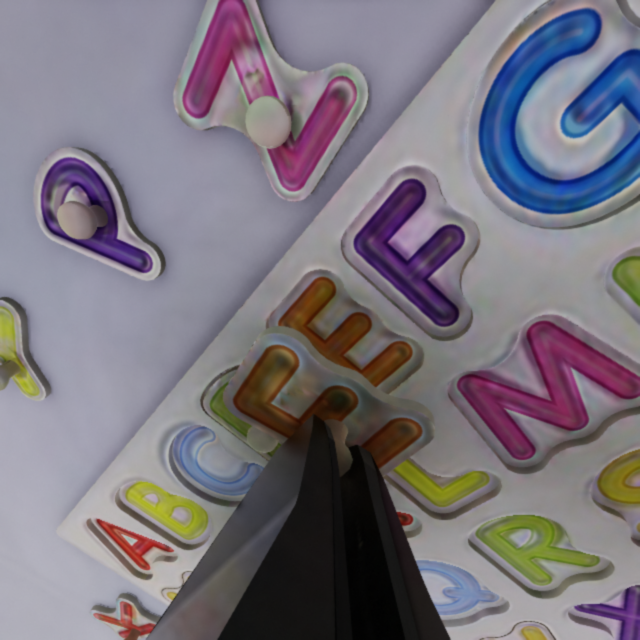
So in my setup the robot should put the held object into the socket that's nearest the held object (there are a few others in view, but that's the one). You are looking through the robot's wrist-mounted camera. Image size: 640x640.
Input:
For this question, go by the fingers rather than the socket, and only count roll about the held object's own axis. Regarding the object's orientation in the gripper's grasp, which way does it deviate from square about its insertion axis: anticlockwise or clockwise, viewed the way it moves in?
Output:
Anticlockwise
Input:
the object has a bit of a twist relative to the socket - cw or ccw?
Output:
ccw
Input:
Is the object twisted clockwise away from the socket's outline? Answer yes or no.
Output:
No
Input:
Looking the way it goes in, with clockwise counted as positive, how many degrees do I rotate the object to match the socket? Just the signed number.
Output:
+6.6
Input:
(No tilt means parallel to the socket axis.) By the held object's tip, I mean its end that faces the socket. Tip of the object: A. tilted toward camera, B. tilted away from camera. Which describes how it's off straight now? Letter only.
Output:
A
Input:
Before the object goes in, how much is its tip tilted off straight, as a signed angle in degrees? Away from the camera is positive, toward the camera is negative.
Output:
-7.7°
